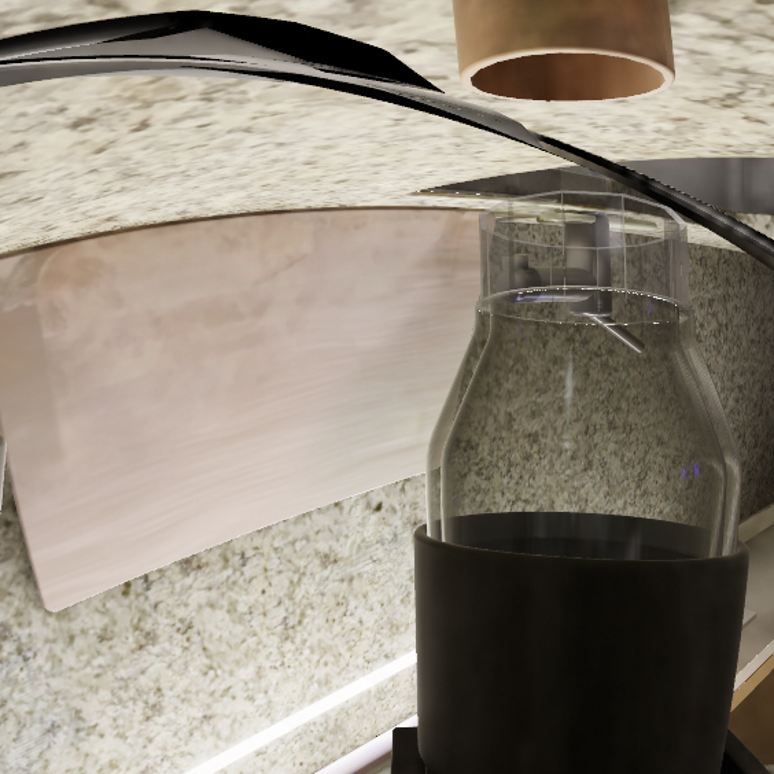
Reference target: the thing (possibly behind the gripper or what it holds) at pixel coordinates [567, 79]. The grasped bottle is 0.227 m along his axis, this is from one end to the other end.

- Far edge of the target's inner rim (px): (569, 101)

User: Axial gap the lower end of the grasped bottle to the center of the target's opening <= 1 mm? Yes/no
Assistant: No

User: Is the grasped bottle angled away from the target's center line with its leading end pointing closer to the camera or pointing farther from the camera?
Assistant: Farther

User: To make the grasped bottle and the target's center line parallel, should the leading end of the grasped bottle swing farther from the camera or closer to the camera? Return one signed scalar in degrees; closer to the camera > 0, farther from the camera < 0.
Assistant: 13

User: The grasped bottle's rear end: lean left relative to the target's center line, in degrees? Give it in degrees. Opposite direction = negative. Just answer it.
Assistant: 1

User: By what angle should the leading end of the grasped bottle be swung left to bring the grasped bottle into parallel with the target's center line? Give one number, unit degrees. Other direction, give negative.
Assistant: 1
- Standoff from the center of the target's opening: 37 mm
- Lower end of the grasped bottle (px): (581, 223)

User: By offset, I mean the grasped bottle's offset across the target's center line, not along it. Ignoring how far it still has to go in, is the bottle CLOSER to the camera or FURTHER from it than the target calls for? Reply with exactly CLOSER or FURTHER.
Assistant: CLOSER

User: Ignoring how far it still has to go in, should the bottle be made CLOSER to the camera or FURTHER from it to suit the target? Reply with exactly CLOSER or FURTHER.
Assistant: FURTHER
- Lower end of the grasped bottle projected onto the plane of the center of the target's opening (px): (570, 55)
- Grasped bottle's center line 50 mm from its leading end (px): (583, 466)
